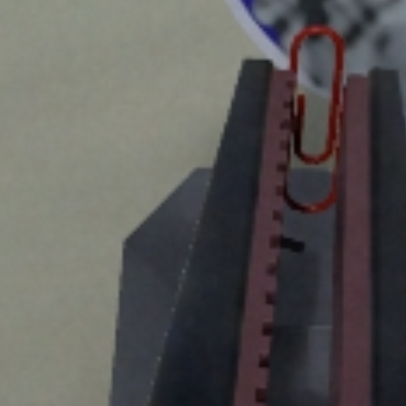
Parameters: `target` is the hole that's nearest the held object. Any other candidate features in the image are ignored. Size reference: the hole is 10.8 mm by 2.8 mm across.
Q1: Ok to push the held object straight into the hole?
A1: Not yet. Swing the held object's rear end 3 deg to the right and 8 deg away from the viewer, pivoting on its leading end. Roll it 23 deg clockwise, as seen from its rear end. Move the held object 5 mm to the left and 12 mm away from the viewer. Then guide it straight in.
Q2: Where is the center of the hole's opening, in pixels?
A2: [274, 238]
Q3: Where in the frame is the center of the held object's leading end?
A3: [307, 211]
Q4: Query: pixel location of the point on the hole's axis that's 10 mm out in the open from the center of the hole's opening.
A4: [282, 187]
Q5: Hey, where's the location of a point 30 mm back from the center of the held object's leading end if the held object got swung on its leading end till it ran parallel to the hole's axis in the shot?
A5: [334, 33]
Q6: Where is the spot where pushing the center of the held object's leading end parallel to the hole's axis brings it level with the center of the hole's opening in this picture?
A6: [296, 288]
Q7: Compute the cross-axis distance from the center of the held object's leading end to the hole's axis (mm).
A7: 12 mm
